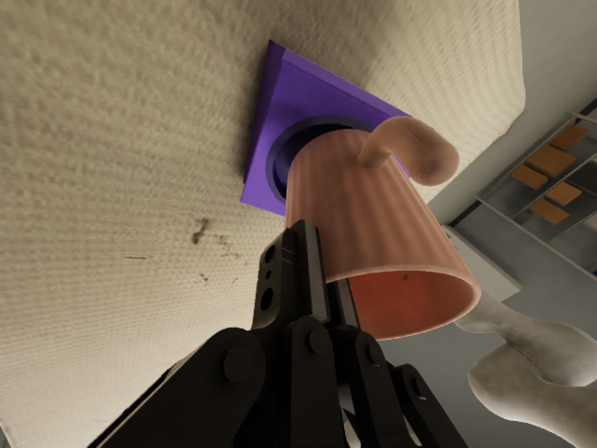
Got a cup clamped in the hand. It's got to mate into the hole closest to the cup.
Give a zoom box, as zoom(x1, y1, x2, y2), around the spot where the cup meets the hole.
zoom(200, 0, 510, 310)
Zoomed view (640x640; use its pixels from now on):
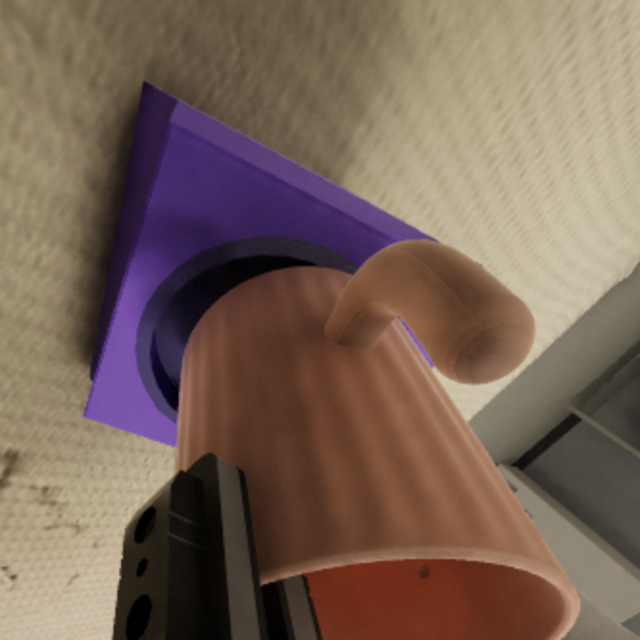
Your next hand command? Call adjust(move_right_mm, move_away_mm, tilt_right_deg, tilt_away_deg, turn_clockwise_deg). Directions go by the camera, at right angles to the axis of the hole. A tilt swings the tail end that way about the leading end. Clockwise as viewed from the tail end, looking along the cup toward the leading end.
adjust(-10.2, 1.4, -5, 1, 0)
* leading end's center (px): (287, 370)
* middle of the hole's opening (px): (258, 366)
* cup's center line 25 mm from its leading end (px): (299, 417)
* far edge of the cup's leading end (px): (290, 443)
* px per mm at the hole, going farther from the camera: 2.2
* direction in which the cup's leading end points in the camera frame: [-0.02, -0.74, 0.68]
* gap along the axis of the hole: 6 mm
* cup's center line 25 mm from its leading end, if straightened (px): (292, 419)
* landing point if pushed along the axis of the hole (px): (287, 360)
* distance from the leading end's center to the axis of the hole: 10 mm
